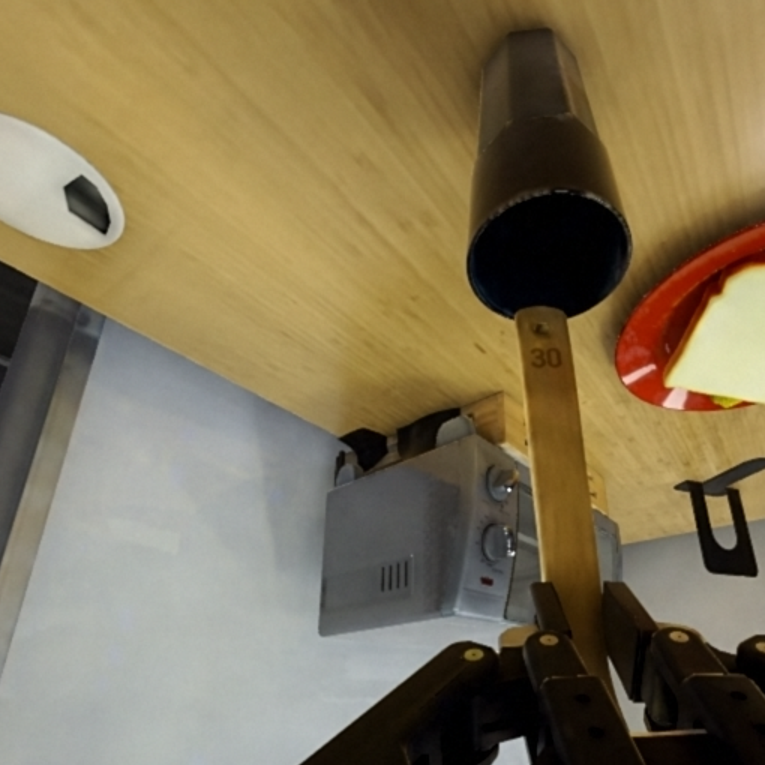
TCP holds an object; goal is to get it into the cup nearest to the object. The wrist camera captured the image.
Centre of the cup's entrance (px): (548, 267)
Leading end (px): (538, 312)
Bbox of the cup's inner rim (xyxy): [470, 194, 628, 321]
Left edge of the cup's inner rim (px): (471, 279)
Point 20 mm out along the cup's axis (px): (551, 301)
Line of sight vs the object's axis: 41°
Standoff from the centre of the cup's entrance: 16.6 mm
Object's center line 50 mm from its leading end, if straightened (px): (546, 403)
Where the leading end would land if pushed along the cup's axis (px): (535, 284)
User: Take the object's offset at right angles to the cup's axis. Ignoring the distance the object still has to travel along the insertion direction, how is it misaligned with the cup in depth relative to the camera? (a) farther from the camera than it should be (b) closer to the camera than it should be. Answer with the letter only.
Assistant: a
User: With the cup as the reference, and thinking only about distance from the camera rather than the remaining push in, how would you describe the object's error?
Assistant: Further from the camera than the target
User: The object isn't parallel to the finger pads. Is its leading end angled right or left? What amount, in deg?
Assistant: Left, 1°
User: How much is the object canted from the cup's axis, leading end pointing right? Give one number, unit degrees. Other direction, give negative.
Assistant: -1
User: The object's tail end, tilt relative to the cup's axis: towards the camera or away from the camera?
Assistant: Towards
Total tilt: 8°
